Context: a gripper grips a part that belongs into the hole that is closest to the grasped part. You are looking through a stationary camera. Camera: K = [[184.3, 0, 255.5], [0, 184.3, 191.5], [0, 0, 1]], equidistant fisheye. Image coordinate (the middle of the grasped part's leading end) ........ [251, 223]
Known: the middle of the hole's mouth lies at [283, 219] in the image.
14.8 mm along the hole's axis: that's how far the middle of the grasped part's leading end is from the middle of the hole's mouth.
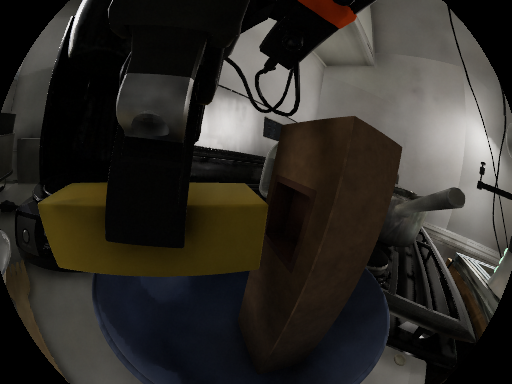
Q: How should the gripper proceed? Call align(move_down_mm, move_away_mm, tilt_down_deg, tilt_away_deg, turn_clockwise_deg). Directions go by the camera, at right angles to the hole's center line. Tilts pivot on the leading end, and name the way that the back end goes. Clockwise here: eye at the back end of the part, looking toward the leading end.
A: align(-2.6, 1.0, -7, -1, -3)

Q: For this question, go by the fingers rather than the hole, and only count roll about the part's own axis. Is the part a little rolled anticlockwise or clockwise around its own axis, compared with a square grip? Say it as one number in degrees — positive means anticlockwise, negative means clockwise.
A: -18

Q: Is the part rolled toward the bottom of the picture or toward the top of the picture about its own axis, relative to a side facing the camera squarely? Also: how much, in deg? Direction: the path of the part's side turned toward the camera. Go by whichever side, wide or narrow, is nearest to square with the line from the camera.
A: 28° down

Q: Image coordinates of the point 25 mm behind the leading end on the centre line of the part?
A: [187, 225]

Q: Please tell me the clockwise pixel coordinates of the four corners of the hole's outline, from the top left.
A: [277, 181], [310, 197], [290, 264], [265, 233]

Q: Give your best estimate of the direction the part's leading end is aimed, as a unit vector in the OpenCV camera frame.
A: [0.94, 0.00, 0.35]

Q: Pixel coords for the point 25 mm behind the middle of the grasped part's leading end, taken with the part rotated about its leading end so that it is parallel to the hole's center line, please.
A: [187, 217]

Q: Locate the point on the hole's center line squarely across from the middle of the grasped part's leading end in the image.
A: [251, 216]

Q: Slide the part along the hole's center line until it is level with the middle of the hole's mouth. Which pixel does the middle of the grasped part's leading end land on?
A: [284, 225]
